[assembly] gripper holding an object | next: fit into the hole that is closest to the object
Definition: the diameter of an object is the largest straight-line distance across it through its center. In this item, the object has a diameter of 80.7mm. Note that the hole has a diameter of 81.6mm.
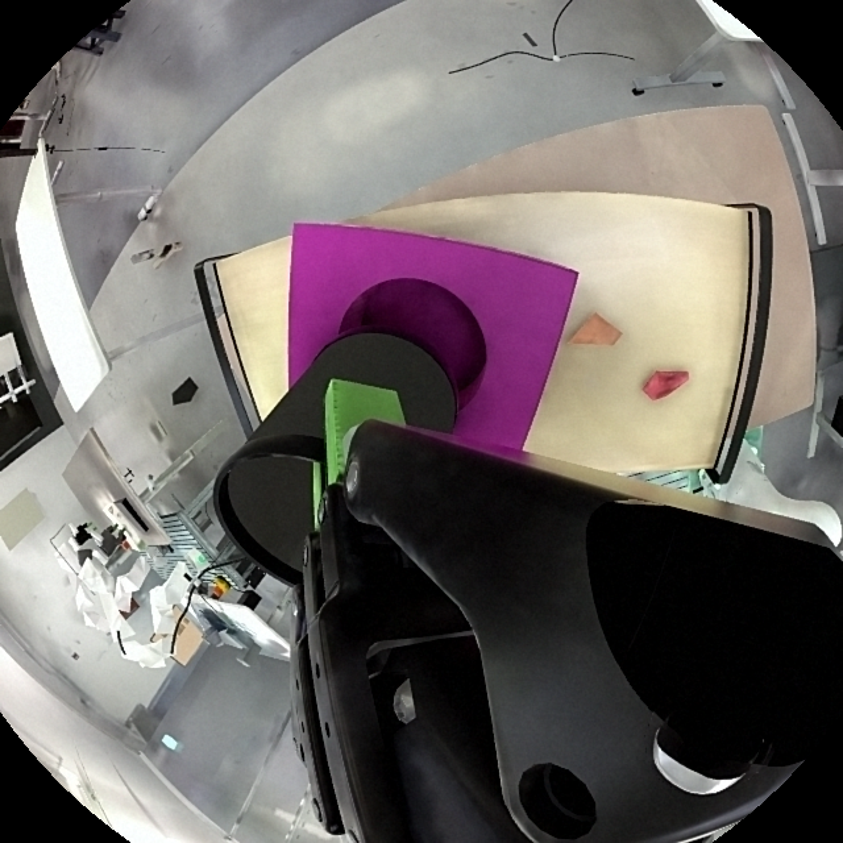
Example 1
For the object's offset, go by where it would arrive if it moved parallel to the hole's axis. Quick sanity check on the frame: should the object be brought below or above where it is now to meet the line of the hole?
Above
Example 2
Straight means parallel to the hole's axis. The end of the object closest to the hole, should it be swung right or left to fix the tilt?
It should be swung right.
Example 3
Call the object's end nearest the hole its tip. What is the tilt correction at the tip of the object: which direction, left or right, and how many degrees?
Right, 6.1°
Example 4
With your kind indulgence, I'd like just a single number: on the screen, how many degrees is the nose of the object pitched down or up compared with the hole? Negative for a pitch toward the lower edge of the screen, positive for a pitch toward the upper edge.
+4.1°
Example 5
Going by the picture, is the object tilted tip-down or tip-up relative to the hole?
tip-up
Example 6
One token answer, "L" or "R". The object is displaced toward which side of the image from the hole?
L
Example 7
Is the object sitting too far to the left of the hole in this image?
Yes
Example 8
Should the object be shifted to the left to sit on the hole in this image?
No
